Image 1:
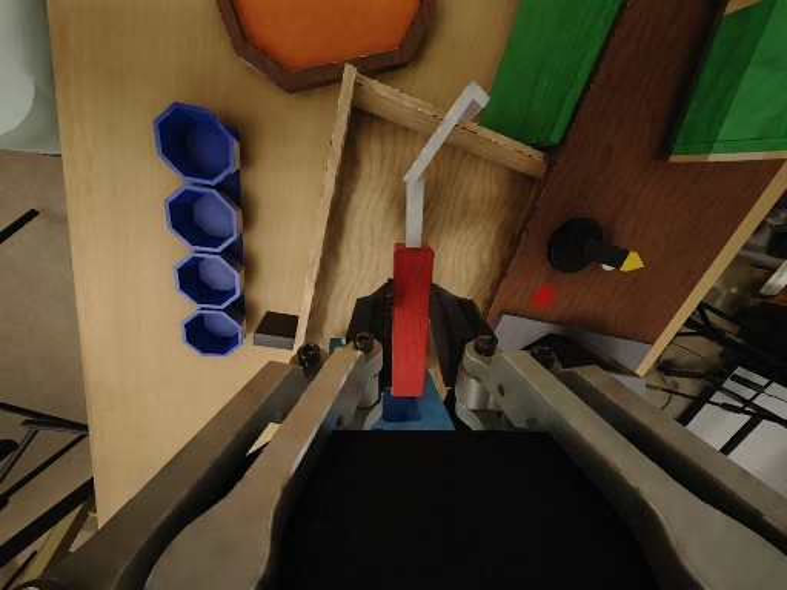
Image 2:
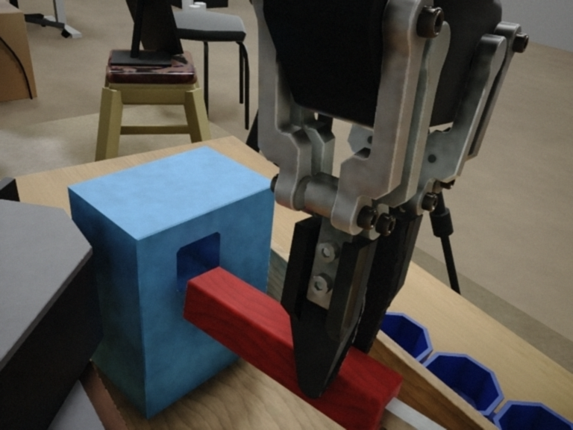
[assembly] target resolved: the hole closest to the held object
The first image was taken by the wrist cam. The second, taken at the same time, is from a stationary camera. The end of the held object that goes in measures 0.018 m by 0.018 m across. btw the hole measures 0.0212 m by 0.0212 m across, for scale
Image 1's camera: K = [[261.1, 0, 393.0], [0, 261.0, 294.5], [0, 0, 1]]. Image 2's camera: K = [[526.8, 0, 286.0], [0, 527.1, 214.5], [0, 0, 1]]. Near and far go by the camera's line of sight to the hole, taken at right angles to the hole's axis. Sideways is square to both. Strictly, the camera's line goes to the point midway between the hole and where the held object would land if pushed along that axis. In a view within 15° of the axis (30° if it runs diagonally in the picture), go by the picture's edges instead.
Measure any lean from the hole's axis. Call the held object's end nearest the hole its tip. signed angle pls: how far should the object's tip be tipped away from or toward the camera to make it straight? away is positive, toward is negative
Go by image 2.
+5°

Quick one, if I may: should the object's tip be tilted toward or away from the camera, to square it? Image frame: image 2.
Away

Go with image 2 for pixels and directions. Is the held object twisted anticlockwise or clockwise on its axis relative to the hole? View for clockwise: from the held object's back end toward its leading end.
Clockwise

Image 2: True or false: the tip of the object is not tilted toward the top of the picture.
True

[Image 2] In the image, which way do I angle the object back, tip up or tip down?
Tip up
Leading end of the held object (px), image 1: (406, 387)
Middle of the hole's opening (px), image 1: (399, 406)
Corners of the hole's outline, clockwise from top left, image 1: (378, 392), (413, 392), (422, 420), (383, 422)
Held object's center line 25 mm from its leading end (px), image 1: (408, 350)
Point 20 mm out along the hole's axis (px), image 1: (404, 377)
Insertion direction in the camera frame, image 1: [-0.12, 0.92, 0.37]
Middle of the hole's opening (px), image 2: (198, 262)
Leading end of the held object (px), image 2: (199, 290)
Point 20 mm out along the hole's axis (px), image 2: (233, 286)
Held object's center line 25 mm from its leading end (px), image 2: (248, 322)
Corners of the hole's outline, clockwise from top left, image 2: (176, 249), (220, 230), (218, 273), (177, 294)
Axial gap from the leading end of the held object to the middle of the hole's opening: 6.6 mm
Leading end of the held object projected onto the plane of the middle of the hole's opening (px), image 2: (188, 282)
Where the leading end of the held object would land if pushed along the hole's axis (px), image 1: (405, 395)

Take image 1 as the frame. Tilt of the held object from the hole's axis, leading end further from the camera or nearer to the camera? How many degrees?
1° further

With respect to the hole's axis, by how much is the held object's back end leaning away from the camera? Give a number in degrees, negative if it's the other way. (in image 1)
-1

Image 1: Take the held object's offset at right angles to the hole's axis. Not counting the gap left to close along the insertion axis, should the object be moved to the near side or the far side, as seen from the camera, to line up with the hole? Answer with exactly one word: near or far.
near
